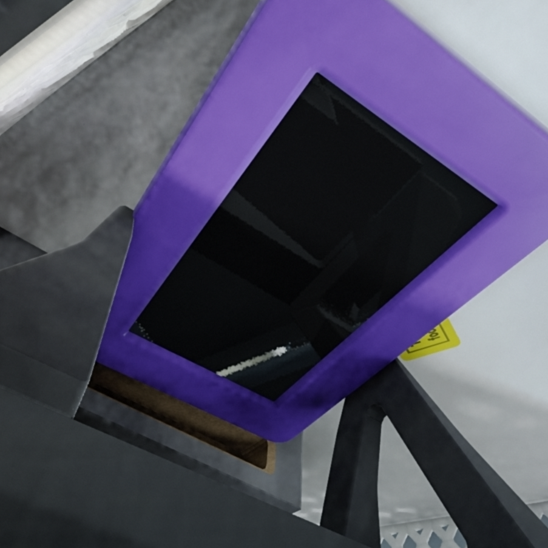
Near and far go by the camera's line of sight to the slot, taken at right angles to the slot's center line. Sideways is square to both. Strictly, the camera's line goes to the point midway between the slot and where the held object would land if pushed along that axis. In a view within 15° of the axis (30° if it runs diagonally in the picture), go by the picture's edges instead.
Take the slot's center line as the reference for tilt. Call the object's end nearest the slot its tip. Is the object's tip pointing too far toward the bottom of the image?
Yes
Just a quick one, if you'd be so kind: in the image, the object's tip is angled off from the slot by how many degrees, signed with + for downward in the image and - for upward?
+5.0°
